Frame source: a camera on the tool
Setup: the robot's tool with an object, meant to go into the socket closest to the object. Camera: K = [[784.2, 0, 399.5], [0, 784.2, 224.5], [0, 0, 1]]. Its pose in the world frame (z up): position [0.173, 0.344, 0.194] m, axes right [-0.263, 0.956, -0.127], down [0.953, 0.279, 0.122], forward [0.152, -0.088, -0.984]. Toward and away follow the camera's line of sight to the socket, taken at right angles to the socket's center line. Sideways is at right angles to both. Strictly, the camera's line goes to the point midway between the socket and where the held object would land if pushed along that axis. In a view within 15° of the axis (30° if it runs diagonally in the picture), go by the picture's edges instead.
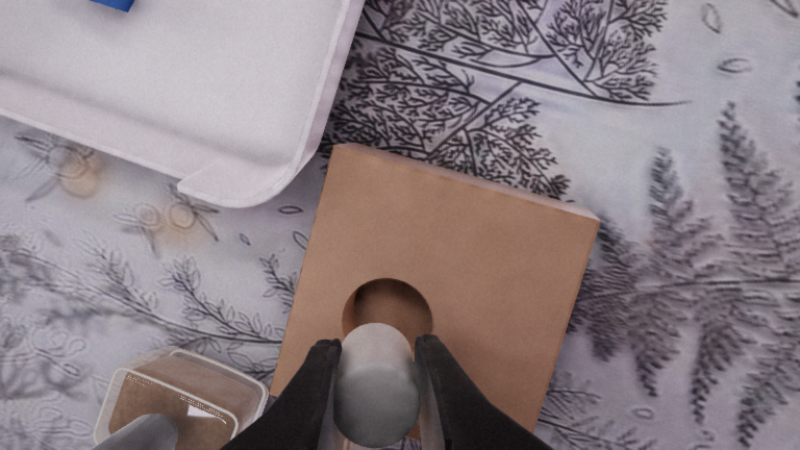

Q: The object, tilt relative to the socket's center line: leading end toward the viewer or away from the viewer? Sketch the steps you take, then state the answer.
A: Leading end at (375, 358)
20 mm back along its center line: (375, 390)
If it were straight, that would be at (357, 392)
The difference has a component of 10.3 px toward the viewer
At about 5.44 px/mm, that's 10.3 / 5.44 = 1.9 mm
Its rear end leans asin(1.9 / 20) = 5° that way, so its leading end points away from the viewer
Answer: Away
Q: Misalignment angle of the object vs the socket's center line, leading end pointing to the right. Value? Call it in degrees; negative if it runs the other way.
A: -7
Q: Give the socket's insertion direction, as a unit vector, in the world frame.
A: [0.00, 0.00, -1.00]
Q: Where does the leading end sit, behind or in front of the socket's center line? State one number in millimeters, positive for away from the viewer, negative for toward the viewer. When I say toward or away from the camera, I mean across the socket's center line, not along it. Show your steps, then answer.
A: Leading end at (375, 358), socket at (387, 323)
Gap along the axis ≈ 17.2 mm
Pushed straight in, it lands at (387, 336)
Its miss has a component of 11.0 px away from the viewer
Scale that way ≈ 4.36 px/mm
Offset = 11.0 / 4.36 = 2.5 mm
Answer: +2.5
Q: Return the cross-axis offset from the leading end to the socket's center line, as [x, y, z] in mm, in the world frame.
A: [-2.8, -0.9, 0.0]
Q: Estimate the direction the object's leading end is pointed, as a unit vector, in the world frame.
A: [0.06, -0.15, -0.99]
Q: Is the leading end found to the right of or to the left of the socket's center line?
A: Right
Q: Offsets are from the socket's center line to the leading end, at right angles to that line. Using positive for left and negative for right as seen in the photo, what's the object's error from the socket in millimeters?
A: -1.5 mm
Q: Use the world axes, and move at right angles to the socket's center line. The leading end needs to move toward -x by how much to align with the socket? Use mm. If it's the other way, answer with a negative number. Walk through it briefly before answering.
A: Move to the right ≈ -1.5 mm, along [0.23, 0.97, 0.00]
Move away from the viewer ≈ -2.5 mm, along [0.97, -0.23, 0.00]
x: -1.5 × 0.23 + -2.5 × 0.97 = -2.8 mm
Answer: +2.8
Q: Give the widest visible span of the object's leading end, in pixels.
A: 74 px
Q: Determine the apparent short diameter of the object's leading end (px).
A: 72 px
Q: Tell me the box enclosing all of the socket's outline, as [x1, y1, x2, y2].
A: [342, 278, 432, 367]
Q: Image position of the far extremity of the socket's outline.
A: (365, 361)
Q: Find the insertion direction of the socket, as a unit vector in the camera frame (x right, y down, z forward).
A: [0.13, -0.12, 0.98]
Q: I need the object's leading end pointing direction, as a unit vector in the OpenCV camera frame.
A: [-0.03, -0.10, 0.99]
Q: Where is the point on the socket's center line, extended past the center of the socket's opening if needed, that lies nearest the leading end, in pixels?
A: (374, 344)
